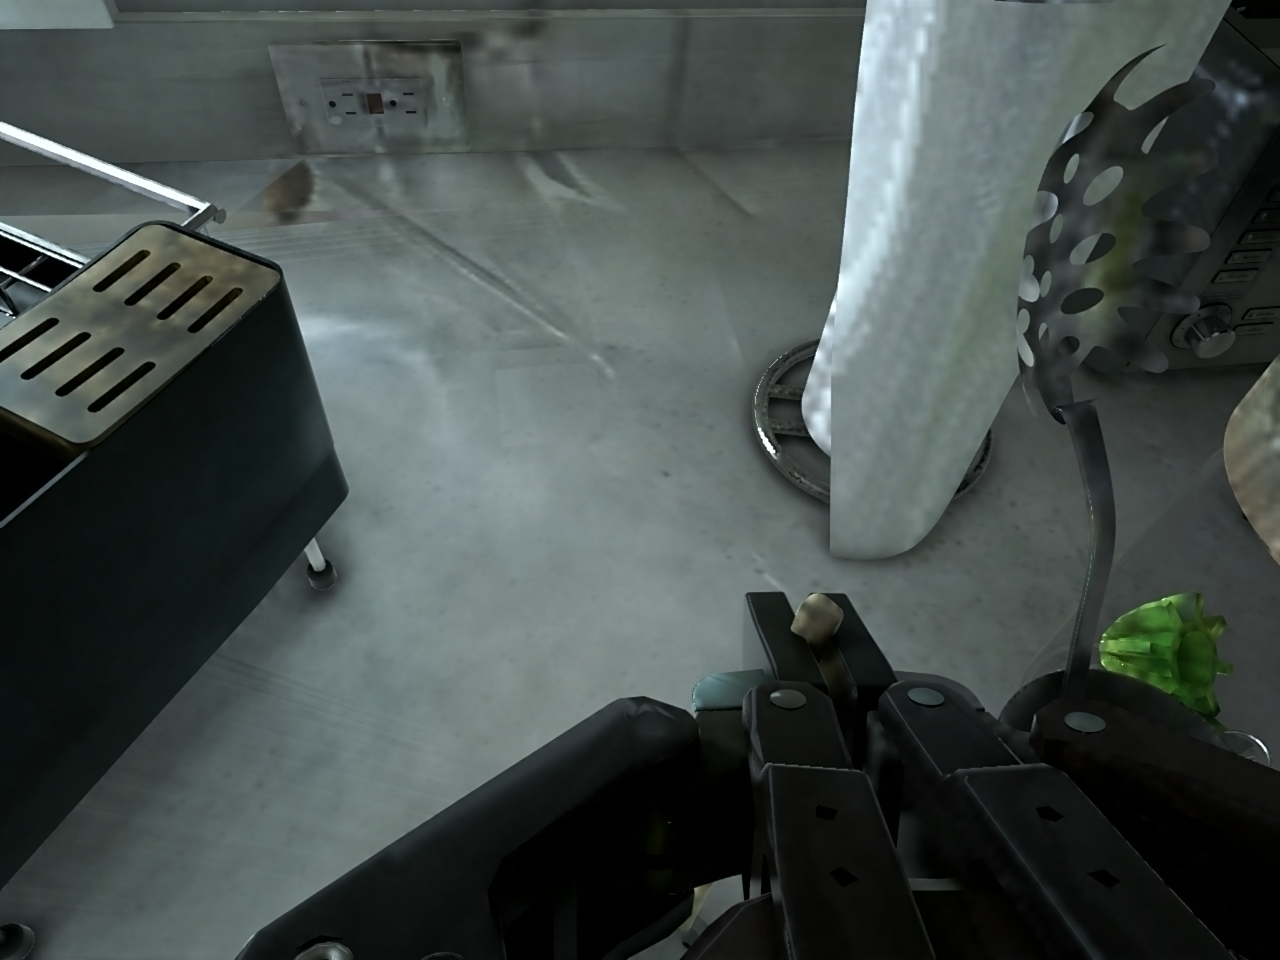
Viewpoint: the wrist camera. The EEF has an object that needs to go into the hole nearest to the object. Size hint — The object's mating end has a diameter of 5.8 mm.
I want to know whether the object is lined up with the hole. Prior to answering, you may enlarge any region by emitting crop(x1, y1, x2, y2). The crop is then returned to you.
crop(630, 860, 730, 960)
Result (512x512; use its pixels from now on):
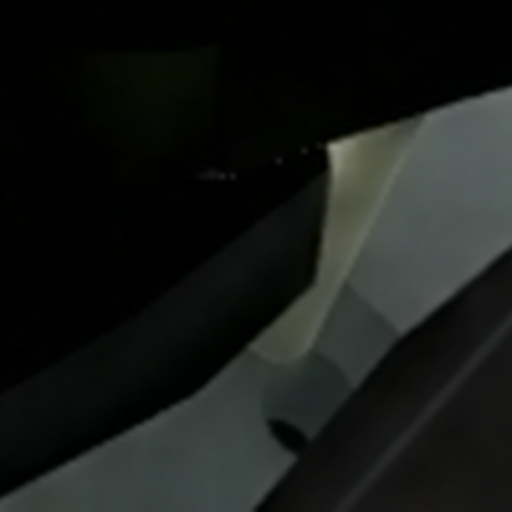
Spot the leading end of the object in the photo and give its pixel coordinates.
[277, 323]
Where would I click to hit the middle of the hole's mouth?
[308, 404]
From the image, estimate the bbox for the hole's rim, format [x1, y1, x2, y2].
[261, 351, 355, 457]
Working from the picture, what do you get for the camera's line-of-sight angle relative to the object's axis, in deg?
11.9°
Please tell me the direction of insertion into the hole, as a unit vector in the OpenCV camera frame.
[-0.06, 0.60, 0.80]
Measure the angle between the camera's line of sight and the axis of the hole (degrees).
11.5°
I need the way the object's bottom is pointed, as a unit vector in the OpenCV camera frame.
[-0.05, 0.60, 0.80]
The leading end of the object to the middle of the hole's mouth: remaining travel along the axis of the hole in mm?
Hard to tell from nearly end-on: probably 0 to 32 mm. A side view would help.
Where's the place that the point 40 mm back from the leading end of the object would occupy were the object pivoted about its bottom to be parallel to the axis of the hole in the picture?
[334, 197]
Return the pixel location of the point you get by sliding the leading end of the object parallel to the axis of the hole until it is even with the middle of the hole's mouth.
[269, 339]
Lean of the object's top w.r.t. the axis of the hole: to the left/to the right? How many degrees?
left, 0.3°
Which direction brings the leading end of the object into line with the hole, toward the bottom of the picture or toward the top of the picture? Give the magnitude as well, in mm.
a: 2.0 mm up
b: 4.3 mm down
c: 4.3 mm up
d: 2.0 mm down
b
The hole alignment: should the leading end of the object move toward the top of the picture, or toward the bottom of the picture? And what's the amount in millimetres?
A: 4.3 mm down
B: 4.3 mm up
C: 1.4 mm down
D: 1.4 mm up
A
